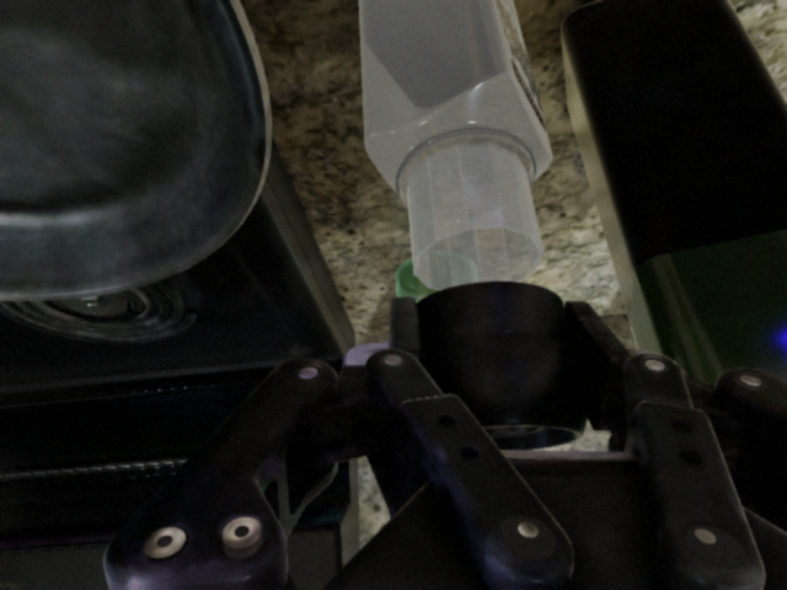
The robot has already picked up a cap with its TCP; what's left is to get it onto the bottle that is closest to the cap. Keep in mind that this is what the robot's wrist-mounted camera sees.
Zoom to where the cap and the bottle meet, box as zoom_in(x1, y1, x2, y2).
zoom_in(320, 170, 670, 520)
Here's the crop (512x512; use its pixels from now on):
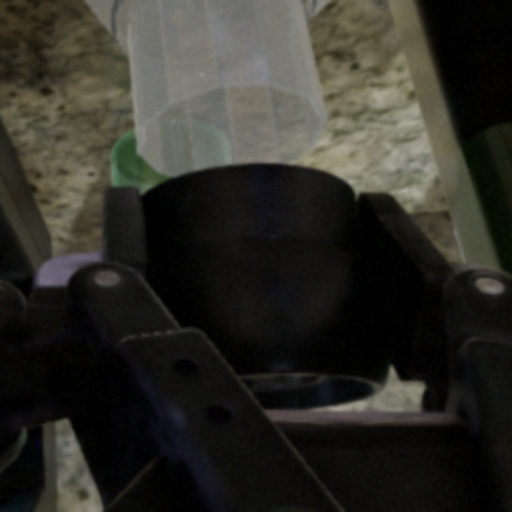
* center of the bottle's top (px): (230, 136)
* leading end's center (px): (241, 209)
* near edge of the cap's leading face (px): (234, 163)
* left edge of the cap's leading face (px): (132, 218)
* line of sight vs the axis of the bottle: 59 degrees
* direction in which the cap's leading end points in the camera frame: [-0.01, -0.91, 0.40]
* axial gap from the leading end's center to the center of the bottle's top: 15.3 mm
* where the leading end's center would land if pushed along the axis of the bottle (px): (232, 147)
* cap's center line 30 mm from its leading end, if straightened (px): (262, 345)

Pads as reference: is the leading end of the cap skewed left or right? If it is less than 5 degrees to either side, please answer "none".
none

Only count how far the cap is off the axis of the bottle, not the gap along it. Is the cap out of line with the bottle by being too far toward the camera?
No

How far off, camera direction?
4.9 mm too far from the camera.

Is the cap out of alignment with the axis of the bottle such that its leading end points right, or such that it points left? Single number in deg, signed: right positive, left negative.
3

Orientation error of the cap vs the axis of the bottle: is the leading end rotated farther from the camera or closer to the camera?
closer

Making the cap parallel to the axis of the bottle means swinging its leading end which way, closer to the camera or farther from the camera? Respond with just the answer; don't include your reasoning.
farther
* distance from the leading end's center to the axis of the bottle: 4.9 mm
